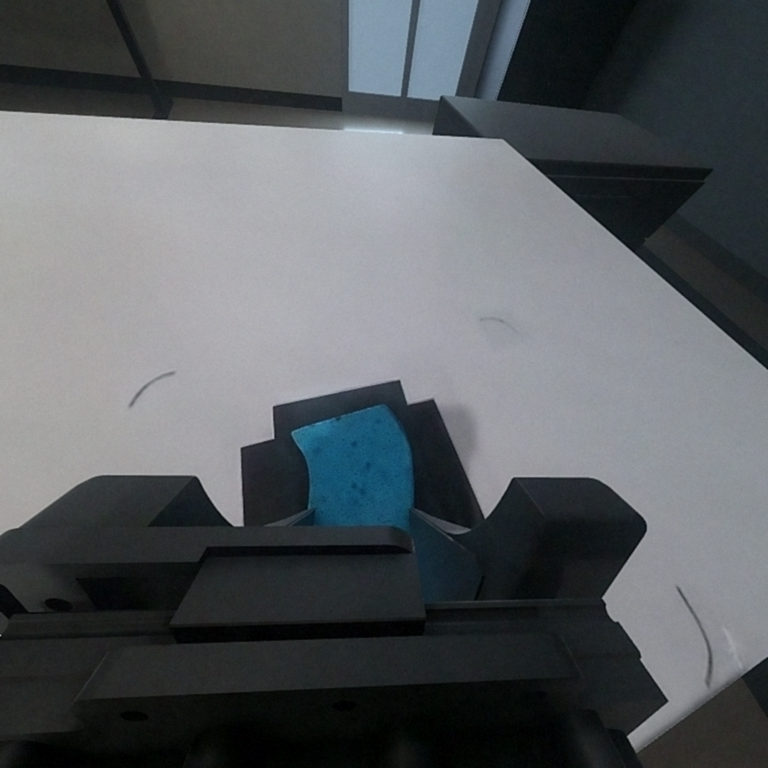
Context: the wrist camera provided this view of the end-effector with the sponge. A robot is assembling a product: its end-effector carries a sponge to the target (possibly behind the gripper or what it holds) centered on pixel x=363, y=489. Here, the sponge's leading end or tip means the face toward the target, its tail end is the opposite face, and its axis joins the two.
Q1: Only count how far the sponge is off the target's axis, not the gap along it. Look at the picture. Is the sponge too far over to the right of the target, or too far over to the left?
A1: left
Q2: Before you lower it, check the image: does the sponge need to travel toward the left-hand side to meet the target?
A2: No
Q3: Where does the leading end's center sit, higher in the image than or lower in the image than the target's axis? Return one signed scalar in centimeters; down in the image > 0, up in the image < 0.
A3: +1.05
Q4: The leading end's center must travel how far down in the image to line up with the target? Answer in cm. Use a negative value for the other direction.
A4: -1.05
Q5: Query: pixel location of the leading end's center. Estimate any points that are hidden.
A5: (360, 505)
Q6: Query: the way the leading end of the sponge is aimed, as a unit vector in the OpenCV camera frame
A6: [-0.10, 0.51, 0.85]
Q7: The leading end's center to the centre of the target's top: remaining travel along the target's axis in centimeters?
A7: Can't tell exactly when looking along the axis: about 0.00 to 1.50 cm. A side view would help.
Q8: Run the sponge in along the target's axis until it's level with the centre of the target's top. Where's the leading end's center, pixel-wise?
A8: (360, 506)
